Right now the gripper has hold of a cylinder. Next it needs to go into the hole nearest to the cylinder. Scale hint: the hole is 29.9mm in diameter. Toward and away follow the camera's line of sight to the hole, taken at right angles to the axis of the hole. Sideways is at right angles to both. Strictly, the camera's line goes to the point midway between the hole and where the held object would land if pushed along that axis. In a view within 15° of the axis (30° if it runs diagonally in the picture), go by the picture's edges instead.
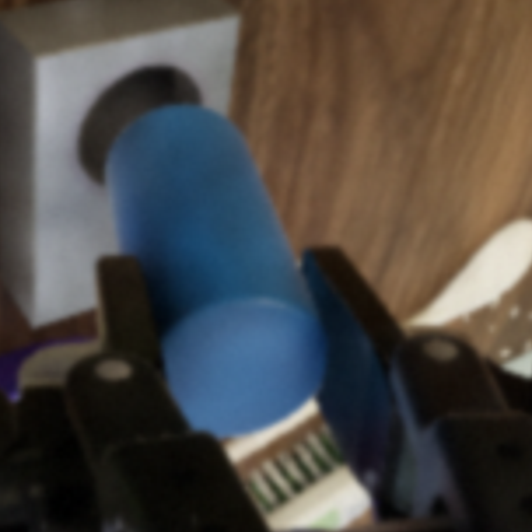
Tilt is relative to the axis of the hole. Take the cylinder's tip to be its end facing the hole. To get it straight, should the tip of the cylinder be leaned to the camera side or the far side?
Lean it 18° to the camera side.

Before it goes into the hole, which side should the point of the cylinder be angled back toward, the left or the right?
It should be angled back toward the left.

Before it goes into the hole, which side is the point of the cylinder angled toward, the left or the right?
It's angled toward the right.
